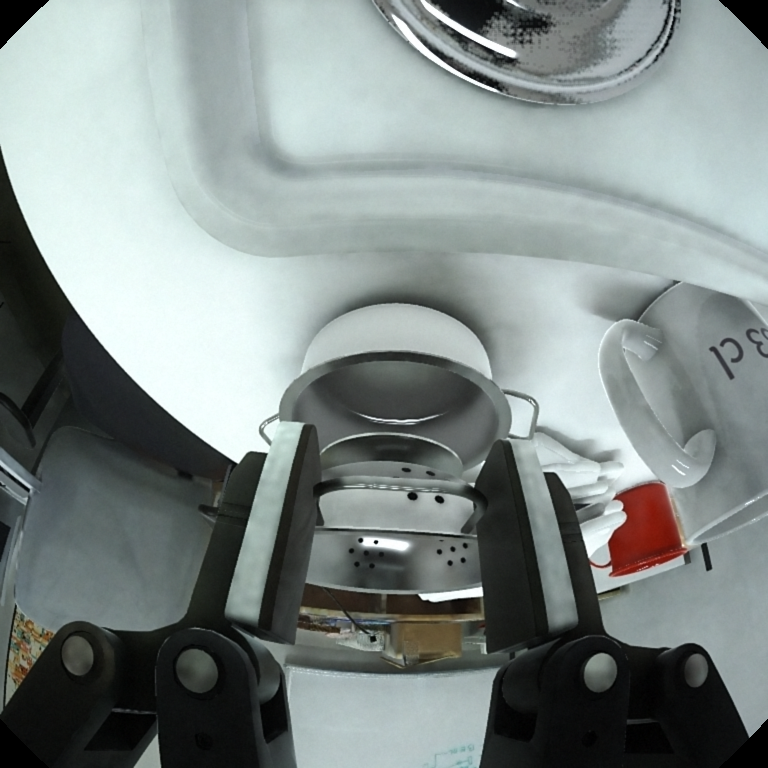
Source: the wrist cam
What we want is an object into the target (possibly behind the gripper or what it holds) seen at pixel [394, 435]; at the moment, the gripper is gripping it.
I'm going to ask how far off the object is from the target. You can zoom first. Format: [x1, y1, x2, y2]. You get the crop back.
[80, 260, 470, 650]
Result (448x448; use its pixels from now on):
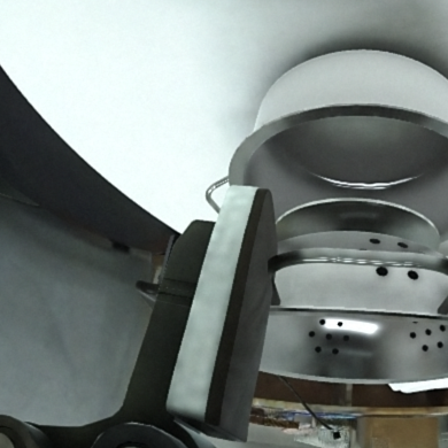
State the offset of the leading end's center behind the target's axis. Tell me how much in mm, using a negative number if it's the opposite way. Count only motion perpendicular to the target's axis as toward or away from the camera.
-4.6
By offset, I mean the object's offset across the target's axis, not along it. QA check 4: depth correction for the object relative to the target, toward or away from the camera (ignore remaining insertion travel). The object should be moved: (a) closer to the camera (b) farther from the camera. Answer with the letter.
b
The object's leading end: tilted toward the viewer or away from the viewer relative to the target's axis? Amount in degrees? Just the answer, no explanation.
1 degree away
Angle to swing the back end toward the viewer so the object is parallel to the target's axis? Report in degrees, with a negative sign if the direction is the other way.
-1
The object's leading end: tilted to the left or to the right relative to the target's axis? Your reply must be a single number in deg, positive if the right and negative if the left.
0
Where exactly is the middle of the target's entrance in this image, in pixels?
(361, 201)
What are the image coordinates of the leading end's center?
(355, 244)
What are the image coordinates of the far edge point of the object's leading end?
(354, 275)
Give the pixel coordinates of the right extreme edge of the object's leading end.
(438, 246)
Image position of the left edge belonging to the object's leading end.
(273, 239)
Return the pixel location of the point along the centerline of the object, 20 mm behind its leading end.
(352, 299)
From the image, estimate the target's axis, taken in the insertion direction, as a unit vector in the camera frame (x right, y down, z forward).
[0.05, -0.76, 0.64]
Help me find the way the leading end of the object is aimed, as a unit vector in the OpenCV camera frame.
[0.05, -0.75, 0.66]
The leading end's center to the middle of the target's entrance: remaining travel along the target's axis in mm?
20.0 mm
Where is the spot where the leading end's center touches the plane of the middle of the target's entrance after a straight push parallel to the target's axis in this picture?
(357, 194)
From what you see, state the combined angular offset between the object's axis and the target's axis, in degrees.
1
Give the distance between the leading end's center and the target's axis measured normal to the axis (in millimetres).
4.8
